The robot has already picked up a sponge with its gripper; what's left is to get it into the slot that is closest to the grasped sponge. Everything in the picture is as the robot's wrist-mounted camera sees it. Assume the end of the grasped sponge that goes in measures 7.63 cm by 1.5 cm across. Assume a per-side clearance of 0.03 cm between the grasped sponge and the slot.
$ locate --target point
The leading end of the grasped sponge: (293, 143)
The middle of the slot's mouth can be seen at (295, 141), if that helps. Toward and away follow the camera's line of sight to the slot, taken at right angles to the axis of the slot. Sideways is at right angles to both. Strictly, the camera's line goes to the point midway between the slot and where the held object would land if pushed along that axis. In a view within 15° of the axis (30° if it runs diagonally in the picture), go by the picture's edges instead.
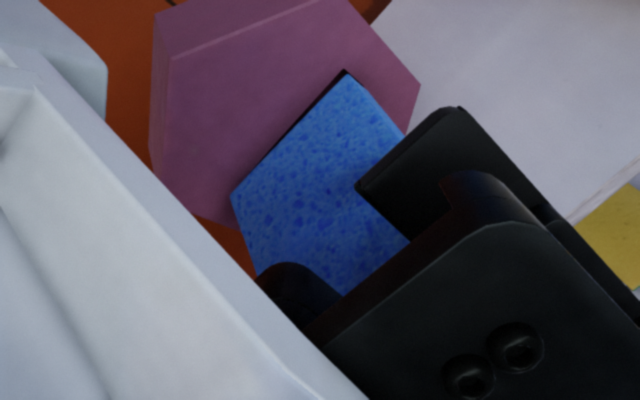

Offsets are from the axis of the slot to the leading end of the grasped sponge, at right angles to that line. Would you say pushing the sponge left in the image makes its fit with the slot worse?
Yes
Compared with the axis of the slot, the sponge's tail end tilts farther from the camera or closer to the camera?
Farther
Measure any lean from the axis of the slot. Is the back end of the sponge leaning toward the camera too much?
No
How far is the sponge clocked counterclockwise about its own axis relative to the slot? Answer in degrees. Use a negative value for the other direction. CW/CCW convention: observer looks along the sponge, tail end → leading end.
+1
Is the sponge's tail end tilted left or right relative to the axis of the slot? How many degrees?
Left, 3 degrees
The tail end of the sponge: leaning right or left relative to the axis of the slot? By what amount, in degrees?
Left, 3 degrees
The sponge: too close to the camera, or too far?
Too close
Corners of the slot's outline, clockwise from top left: (343, 67), (364, 86), (255, 203), (231, 192)
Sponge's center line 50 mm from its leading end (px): (337, 227)
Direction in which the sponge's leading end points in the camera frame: [-0.36, -0.69, 0.63]
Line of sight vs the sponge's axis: 43 degrees
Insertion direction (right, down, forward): [-0.38, -0.64, 0.66]
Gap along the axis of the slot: 7 mm
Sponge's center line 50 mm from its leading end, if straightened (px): (341, 221)
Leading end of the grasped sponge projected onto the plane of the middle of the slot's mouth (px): (288, 135)
